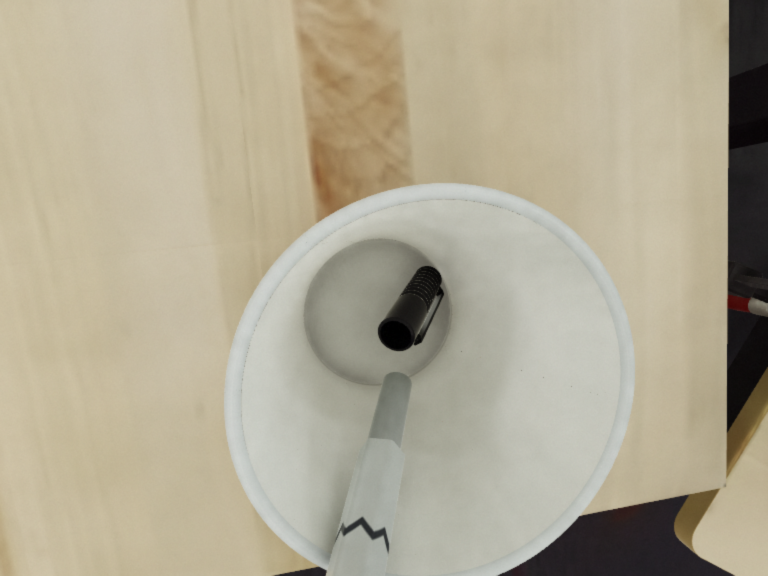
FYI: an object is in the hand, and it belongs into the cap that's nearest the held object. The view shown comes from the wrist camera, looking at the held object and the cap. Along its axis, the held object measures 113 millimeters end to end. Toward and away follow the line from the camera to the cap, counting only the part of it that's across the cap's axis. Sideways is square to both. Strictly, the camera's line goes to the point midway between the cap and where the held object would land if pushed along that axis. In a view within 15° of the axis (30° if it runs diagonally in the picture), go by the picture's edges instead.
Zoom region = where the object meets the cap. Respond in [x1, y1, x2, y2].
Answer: [300, 320, 470, 490]
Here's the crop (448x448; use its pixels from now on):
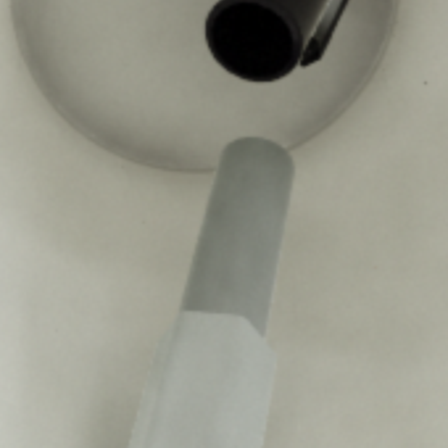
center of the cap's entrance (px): [252, 40]
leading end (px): [256, 167]
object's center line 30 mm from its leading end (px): [210, 378]
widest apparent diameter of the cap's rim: 86 px
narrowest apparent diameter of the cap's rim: 70 px
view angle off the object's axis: 41 deg
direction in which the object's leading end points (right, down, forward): [0.17, -0.48, 0.86]
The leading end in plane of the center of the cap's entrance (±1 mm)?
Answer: no
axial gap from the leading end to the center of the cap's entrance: 13 mm
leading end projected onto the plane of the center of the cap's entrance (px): [285, 107]
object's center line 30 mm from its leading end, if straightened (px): [165, 356]
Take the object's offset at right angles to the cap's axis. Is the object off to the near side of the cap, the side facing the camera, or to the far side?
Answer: far
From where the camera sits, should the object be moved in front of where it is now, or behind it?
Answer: in front
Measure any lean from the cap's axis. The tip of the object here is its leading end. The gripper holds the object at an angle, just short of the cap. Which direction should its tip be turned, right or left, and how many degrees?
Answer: Right, 9 degrees
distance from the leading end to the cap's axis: 10 mm
